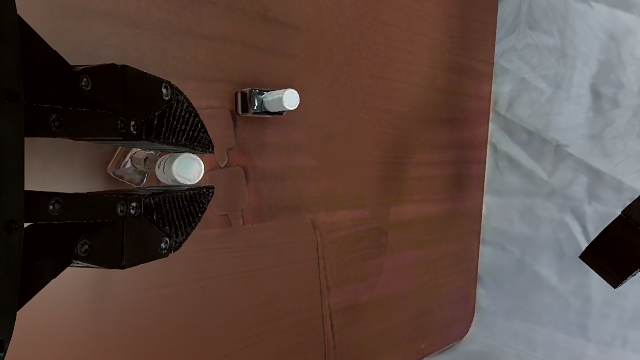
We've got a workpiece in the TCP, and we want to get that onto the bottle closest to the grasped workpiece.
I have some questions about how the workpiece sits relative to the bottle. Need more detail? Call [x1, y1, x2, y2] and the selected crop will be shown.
[110, 120, 210, 220]
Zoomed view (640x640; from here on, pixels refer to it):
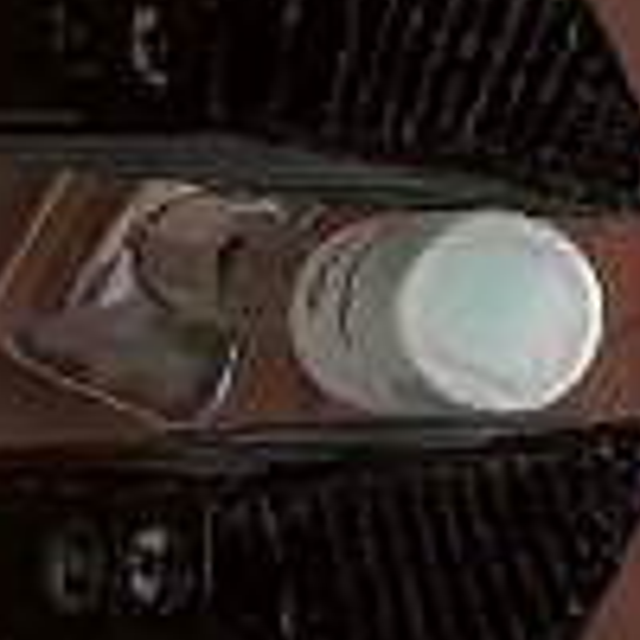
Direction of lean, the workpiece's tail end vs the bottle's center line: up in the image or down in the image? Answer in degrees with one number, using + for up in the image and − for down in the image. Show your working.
Leading end at [390, 316]
30 mm back along its center line: [501, 314]
If it were straight, that would be at [505, 347]
The difference has a component of 33.6 px up in the image
At about 13.33 px/mm, that's 33.6 / 13.33 = 2.5 mm
Its tail end leans asin(2.5 / 30) = 5° that way, so its leading end points down in the image
Final answer: 5
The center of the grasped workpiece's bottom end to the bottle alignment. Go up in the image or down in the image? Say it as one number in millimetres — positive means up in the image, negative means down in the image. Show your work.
Leading end at [390, 316], bottle at [264, 270]
Gap along the axis ≈ 35.2 mm
Pushed straight on, it lands at [286, 287]
Its miss has a component of 18.1 px down in the image
Scale that way ≈ 10.37 px/mm
Offset = 18.1 / 10.37 = 1.7 mm
Final answer: 1.7
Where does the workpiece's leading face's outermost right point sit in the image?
[487, 310]
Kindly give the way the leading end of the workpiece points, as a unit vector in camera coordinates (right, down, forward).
[-0.60, -0.02, 0.80]
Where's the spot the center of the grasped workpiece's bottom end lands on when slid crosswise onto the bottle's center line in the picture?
[366, 297]
